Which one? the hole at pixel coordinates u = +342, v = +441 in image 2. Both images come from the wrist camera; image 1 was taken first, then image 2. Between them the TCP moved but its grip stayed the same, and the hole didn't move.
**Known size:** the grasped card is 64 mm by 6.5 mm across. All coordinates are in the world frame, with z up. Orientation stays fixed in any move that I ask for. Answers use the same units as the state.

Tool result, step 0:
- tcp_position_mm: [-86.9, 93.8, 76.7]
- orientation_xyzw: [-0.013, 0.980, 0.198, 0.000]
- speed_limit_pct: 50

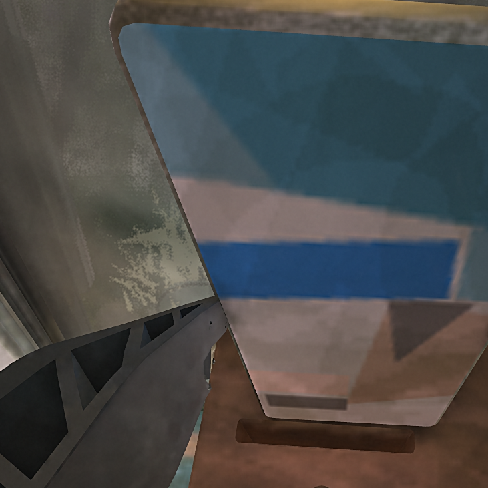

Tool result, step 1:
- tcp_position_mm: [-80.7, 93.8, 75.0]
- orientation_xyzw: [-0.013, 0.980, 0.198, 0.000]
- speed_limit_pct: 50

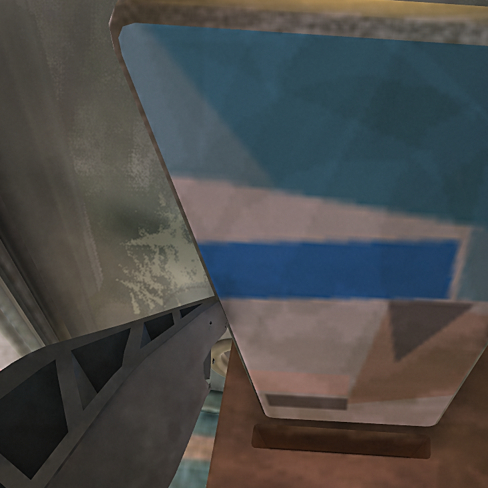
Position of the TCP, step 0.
[-86.9, 93.8, 76.7]

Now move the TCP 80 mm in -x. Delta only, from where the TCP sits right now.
[-80.0, 0.0, 0.0]
